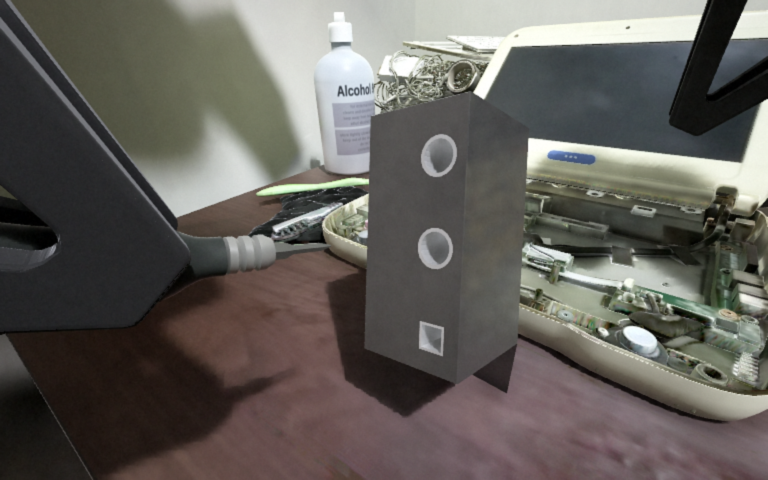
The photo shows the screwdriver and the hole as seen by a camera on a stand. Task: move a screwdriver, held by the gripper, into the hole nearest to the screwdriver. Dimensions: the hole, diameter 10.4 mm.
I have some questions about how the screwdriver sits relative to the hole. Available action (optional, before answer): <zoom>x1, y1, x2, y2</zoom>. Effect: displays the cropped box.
<zoom>180, 60, 490, 370</zoom>
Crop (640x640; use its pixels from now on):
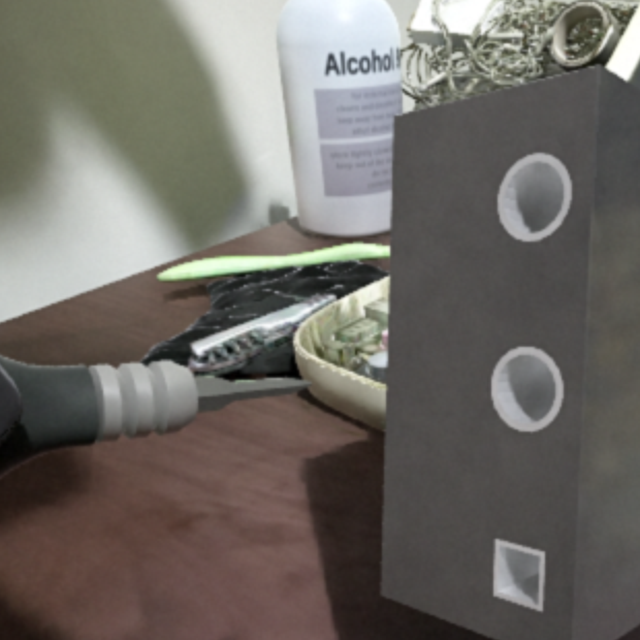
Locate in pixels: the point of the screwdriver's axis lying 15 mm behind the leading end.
[187, 395]
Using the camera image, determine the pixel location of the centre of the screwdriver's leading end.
[310, 383]
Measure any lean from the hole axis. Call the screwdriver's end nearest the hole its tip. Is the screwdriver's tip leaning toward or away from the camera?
It's leaning toward the camera.
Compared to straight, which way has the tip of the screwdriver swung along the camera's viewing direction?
Toward the camera
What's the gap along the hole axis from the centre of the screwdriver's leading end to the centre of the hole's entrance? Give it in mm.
35 mm
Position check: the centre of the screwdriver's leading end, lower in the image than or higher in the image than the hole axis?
Higher
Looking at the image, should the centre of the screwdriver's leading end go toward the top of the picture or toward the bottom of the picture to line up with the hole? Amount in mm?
3 mm down
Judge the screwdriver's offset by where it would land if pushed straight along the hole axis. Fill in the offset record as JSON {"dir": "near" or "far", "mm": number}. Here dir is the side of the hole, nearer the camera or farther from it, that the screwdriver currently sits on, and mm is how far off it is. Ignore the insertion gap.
{"dir": "far", "mm": 8}
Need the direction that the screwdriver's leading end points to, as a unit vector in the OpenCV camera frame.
[0.78, -0.07, 0.62]
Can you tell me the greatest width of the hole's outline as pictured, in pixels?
69
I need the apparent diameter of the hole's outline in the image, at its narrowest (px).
58
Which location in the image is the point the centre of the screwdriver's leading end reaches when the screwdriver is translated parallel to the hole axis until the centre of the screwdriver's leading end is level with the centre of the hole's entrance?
[483, 375]
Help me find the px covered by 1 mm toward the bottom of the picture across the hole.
6.6
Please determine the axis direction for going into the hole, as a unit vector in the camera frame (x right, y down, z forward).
[0.66, -0.03, 0.75]
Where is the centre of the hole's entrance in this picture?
[525, 389]
